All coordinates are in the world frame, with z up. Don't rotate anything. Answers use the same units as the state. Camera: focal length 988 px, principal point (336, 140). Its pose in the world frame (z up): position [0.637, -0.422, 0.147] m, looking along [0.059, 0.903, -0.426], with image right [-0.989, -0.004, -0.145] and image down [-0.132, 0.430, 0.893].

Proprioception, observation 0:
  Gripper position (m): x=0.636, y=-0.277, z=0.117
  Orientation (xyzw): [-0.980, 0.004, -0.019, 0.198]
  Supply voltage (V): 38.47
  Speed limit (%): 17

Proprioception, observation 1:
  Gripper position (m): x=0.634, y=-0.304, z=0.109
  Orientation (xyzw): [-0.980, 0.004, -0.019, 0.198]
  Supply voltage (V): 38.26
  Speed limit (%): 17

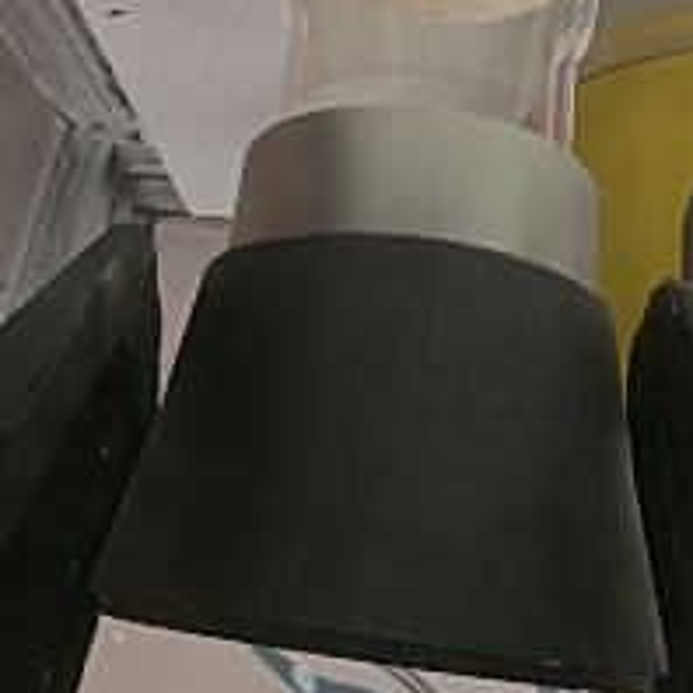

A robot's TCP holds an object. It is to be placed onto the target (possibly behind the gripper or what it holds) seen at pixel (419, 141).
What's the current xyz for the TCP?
x=0.634, y=-0.304, z=0.109
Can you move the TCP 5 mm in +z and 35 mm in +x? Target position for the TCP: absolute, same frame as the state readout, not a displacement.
x=0.669, y=-0.304, z=0.114
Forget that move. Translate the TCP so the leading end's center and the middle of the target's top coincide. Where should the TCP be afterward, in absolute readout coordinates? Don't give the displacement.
x=0.634, y=-0.306, z=0.103
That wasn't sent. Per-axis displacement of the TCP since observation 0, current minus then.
x=-0.002, y=-0.027, z=-0.008
